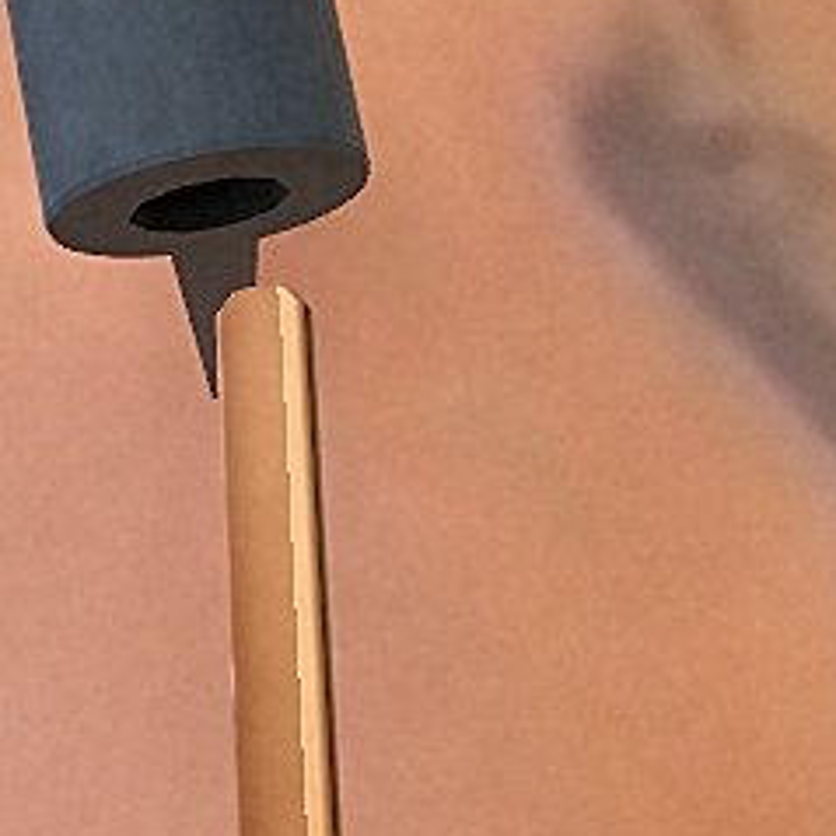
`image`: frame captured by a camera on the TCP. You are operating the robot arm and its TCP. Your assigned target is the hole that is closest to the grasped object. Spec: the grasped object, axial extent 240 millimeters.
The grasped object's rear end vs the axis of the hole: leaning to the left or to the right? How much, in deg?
left, 8°

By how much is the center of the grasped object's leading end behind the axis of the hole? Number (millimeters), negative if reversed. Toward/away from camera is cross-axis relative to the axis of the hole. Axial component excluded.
-7

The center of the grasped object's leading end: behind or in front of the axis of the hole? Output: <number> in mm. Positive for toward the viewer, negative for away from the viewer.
7

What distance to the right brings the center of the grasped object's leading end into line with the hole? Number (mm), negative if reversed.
-2

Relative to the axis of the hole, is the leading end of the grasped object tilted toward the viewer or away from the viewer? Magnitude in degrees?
away, 7°

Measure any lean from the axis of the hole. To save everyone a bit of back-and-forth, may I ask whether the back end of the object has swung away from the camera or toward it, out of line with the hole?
Toward
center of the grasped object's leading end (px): [263, 298]
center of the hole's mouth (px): [210, 206]
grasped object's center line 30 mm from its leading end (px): [289, 820]
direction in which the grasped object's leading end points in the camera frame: [-0.05, -0.95, 0.32]
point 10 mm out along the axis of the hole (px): [239, 355]
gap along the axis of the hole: 8 mm
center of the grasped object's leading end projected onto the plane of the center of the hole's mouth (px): [237, 167]
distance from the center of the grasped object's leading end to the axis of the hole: 7 mm
